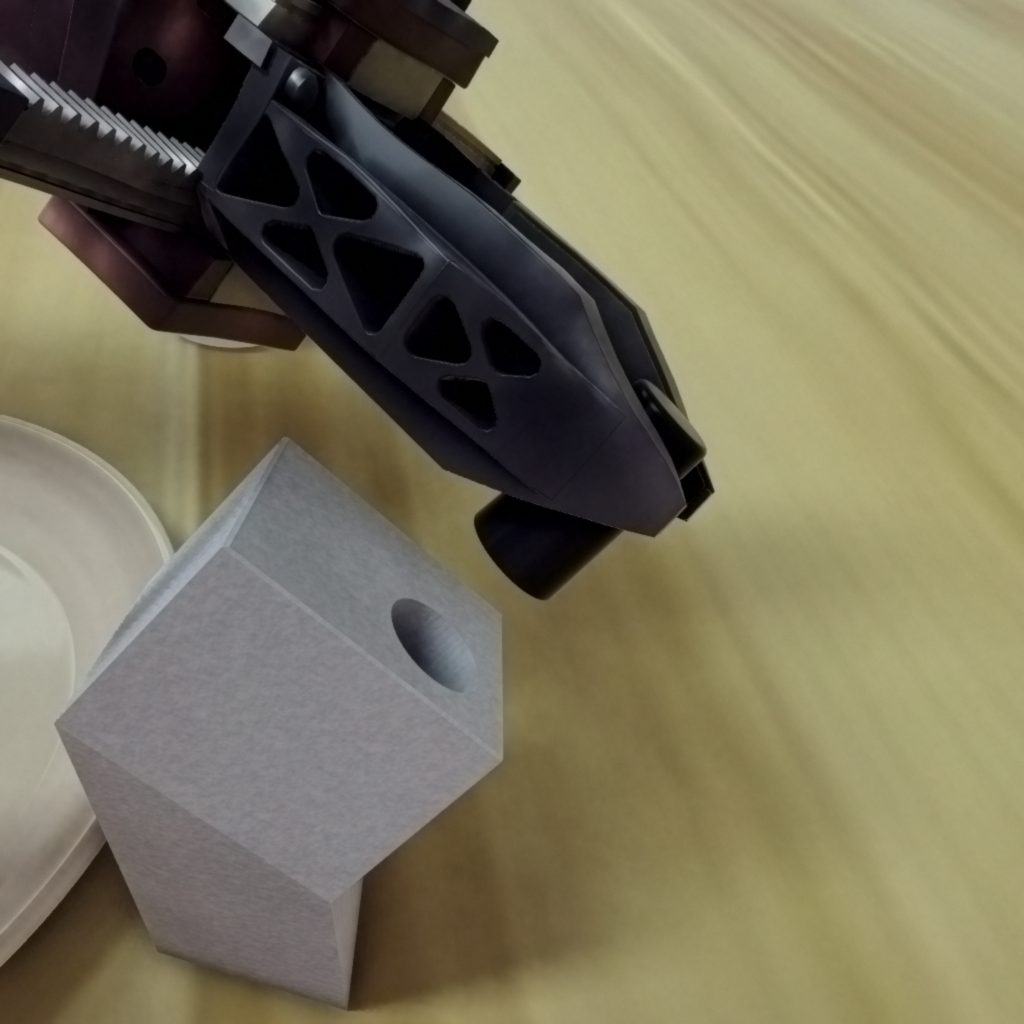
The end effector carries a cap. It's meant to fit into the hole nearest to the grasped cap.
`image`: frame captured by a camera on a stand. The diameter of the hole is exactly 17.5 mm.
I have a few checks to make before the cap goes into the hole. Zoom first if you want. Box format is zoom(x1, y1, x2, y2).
zoom(240, 280, 740, 780)
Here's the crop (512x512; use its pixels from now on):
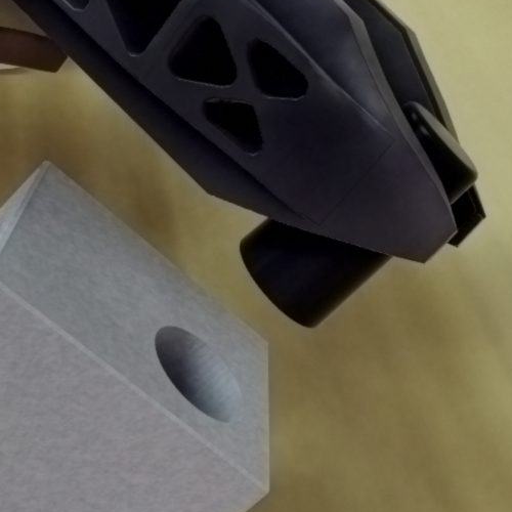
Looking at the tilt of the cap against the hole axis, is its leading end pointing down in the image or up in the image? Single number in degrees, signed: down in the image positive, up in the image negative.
-1
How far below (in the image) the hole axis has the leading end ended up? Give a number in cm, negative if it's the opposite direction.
-0.19
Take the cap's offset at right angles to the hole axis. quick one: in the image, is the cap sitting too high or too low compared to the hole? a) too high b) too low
a
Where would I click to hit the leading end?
(279,282)
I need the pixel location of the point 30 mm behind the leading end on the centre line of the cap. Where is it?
(443,140)
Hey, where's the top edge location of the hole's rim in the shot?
(160,328)
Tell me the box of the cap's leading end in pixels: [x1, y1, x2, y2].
[238, 238, 319, 329]
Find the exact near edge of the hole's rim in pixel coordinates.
(180,392)
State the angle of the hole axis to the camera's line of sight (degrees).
64°
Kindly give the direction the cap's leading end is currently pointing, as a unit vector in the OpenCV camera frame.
[-0.71, 0.63, 0.30]
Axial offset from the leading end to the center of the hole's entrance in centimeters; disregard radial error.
1.83 cm
